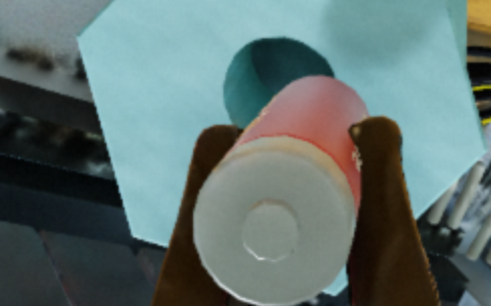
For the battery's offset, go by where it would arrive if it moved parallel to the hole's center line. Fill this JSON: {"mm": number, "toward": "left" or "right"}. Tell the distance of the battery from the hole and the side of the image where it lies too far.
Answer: {"mm": 6.0, "toward": "right"}
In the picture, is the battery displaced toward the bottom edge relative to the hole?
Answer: Yes
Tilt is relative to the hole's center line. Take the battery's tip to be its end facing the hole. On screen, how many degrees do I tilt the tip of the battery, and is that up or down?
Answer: 5°, up
